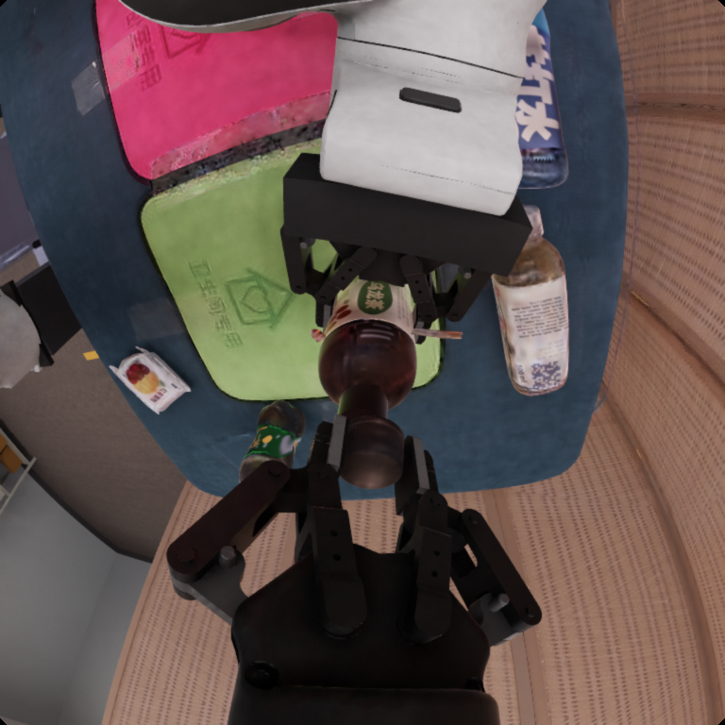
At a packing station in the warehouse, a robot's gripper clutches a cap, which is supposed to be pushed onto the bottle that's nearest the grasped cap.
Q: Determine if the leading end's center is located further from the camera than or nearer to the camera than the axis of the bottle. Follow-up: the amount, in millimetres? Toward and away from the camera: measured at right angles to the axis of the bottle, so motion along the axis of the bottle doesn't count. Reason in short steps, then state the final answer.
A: Leading end at [372, 436], bottle at [361, 427]
Gap along the axis ≈ 8.2 mm
Pushed straight on, it lands at [373, 425]
Its miss has a component of 3.2 px nearer to the camera
Scale that way ≈ 1.26 px/mm
Offset = 3.2 / 1.26 = 2.5 mm
Final answer: 2.5 mm nearer
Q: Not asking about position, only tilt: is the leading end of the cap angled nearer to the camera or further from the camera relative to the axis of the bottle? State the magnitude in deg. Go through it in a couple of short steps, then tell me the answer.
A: Leading end at [372, 436]
20 mm back along its center line: [369, 467]
If it were straight, that would be at [370, 467]
The difference has a component of 0.1 px further from the camera
At about 1.21 px/mm, that's 0.1 / 1.21 = 0.1 mm
Its rear end leans asin(0.1 / 20) = 0° that way
Final answer: 0 degrees
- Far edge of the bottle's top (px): [359, 443]
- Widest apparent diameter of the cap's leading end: 63 px
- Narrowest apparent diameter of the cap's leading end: 41 px
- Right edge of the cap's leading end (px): [404, 439]
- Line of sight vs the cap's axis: 49 degrees
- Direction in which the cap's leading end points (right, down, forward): [0.09, -0.60, 0.80]
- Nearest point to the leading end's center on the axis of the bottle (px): [359, 438]
